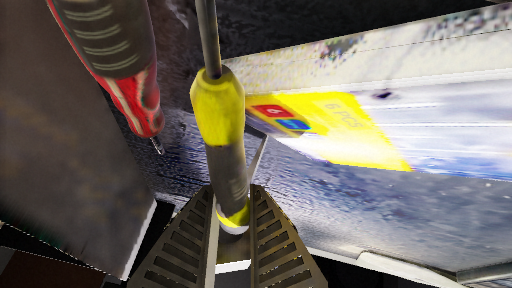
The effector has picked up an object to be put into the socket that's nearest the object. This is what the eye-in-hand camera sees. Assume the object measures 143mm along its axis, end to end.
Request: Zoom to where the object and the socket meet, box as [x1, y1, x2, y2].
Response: [180, 150, 290, 260]
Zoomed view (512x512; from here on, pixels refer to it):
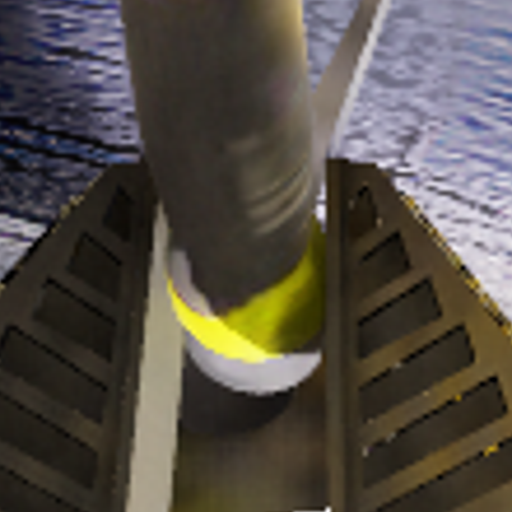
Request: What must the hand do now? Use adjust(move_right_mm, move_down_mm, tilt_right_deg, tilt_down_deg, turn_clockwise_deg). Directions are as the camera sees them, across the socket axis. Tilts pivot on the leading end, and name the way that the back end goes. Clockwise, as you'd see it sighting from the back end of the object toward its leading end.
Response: adjust(-3.6, 2.4, 5, 1, 0)
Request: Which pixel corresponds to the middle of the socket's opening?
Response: (218, 351)
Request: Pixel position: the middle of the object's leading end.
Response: (256, 325)
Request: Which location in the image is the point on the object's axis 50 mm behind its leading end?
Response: (228, 112)
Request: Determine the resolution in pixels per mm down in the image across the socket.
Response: 10.0
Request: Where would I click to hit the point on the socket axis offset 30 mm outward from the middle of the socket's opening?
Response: (228, 257)
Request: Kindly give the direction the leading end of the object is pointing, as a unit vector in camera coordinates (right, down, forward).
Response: [-0.02, 0.52, 0.86]
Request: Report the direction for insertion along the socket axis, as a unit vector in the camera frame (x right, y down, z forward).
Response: [-0.11, 0.49, 0.86]
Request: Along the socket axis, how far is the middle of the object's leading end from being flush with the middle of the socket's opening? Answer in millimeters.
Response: Can't tell exactly from nearly end-on: about 0 to 3 mm. A side view would help.
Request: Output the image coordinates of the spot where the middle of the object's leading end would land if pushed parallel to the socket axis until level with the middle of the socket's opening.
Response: (255, 328)
